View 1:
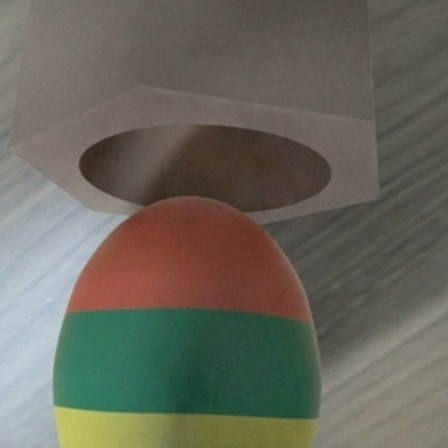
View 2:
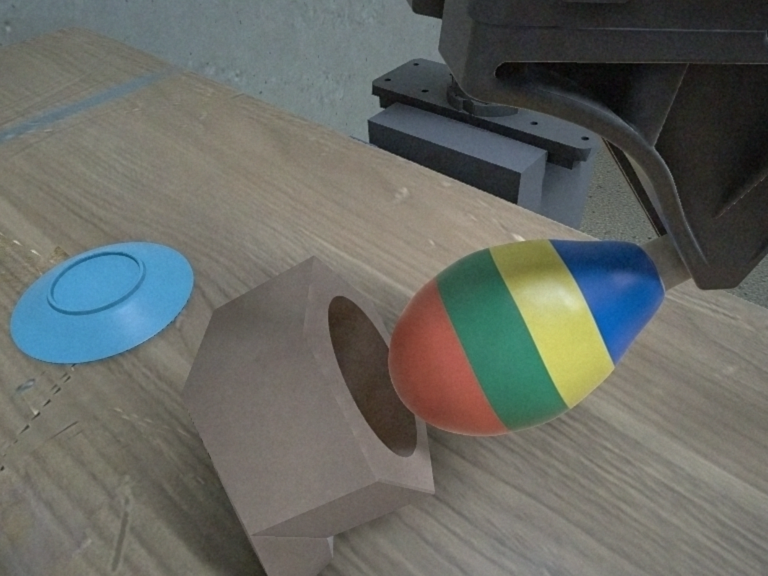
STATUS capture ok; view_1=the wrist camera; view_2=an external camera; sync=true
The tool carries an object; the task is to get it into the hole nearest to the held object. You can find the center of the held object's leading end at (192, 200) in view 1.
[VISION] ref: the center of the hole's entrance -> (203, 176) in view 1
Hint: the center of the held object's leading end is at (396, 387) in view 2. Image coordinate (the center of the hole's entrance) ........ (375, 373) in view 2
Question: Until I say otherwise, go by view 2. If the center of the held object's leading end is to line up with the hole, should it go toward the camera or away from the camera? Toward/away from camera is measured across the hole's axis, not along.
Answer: Toward

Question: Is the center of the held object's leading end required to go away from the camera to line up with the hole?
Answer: No

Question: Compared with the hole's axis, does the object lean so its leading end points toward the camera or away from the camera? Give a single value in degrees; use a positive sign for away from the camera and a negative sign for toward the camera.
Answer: -1.0

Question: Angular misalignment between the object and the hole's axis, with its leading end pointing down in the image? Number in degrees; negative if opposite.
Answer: 0.3

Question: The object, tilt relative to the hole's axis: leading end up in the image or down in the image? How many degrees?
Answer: Down, 0.3 degrees

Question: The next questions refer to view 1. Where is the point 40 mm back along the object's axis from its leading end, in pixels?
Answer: (186, 377)

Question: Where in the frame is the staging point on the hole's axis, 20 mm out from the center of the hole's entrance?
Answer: (200, 263)

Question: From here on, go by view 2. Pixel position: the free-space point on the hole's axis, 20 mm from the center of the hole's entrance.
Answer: (429, 347)

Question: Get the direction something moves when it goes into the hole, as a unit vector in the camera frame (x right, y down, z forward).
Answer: [-0.86, 0.44, 0.23]

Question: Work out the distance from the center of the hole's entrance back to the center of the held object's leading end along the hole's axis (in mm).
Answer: 3 mm

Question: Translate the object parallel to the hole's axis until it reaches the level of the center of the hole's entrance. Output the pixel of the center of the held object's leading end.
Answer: (388, 391)

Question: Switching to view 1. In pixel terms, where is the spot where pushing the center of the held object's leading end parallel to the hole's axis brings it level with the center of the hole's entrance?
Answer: (192, 188)
